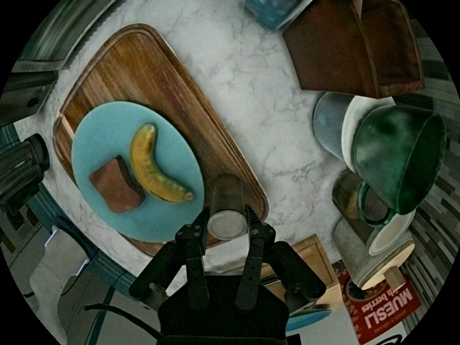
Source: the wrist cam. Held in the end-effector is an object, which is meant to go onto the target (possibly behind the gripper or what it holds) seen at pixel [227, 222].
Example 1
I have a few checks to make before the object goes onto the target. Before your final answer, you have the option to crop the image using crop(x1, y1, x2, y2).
crop(160, 160, 260, 260)
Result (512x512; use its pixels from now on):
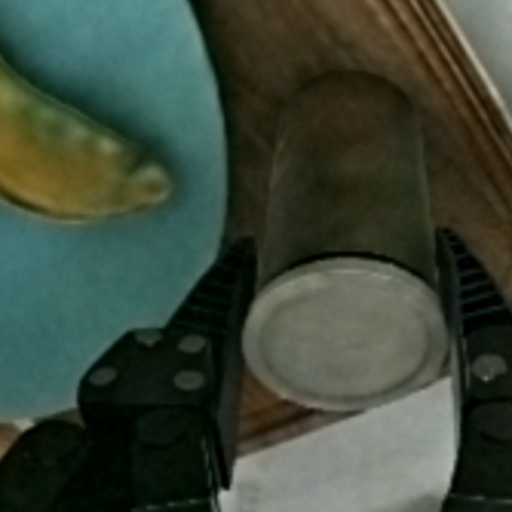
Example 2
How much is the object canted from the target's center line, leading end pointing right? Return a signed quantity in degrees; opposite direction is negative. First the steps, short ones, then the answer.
Leading end at (345, 331)
10 mm back along its center line: (345, 366)
If it were straight, that would be at (345, 365)
The difference has a component of 0.0 px left
At about 5.04 px/mm, that's 0.0 / 5.04 = 0.0 mm
Its rear end leans asin(0.0 / 10) = 0° that way
Answer: 0
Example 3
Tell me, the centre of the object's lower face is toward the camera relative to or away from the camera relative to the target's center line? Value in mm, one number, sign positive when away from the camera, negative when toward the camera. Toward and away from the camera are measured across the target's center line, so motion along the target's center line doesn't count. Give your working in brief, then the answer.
Leading end at (345, 331), target at (348, 320)
Gap along the axis ≈ 2.8 mm
Pushed straight on, it lands at (345, 322)
Its miss has a component of 1.8 px away from the camera
Scale that way ≈ 3.4 px/mm
Offset = 1.8 / 3.4 = 0.5 mm
Answer: 0.5
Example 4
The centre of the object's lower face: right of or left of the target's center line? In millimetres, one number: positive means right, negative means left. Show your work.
Leading end at (345, 331), target at (348, 320)
Gap along the axis ≈ 2.8 mm
Pushed straight on, it lands at (345, 322)
Its miss has a component of 2.3 px left
Scale that way ≈ 4.77 px/mm
Offset = 2.3 / 4.77 = 0.5 mm
Answer: -0.5
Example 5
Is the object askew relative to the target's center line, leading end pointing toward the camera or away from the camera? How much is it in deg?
2° toward
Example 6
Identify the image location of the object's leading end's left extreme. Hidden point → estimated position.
(244, 329)
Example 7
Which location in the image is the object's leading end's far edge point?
(345, 395)
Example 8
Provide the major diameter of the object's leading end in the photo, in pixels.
201
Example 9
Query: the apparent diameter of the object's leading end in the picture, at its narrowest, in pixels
138
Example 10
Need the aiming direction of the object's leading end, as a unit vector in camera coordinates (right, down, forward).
[-0.01, -0.47, 0.88]
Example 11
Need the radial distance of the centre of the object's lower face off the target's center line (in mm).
0.7
